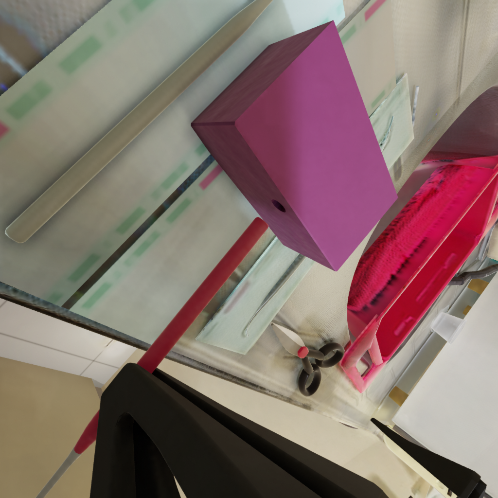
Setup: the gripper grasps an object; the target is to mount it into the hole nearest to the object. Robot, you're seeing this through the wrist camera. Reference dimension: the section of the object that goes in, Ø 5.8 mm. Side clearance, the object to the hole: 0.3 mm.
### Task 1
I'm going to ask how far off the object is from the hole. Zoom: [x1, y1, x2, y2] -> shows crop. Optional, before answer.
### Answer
[200, 160, 310, 270]
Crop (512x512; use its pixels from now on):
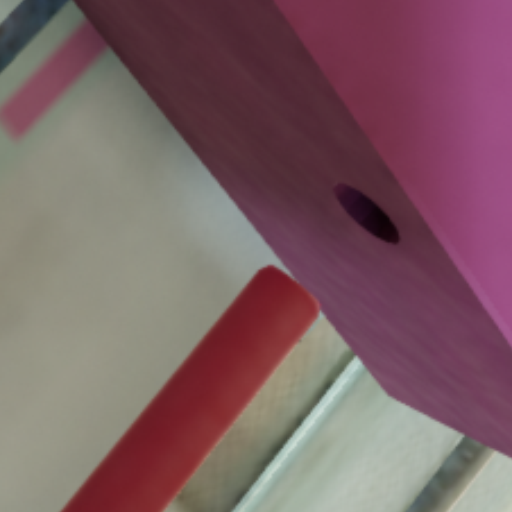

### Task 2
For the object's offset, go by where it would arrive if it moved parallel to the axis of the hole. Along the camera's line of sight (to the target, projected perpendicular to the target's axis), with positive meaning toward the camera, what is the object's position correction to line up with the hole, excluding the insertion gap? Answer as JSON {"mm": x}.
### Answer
{"mm": -3.1}

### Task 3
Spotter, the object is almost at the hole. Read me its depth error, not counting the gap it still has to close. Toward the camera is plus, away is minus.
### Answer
+3.1 mm

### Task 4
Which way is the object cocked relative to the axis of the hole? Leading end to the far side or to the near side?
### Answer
near side

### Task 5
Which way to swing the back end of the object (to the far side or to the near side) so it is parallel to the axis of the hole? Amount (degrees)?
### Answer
near side, 7°

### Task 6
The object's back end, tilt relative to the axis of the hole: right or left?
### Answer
right

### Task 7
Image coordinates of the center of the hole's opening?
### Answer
[366, 213]

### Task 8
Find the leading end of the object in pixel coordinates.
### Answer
[295, 284]

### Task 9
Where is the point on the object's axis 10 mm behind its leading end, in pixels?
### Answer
[207, 395]

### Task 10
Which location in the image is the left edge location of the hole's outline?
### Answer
[333, 184]

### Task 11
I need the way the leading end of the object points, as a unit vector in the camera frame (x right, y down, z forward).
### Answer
[0.63, -0.78, 0.00]

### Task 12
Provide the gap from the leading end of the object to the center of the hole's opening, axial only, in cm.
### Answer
0.83 cm

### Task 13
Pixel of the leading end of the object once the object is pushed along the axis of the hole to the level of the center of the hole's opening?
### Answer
[371, 200]
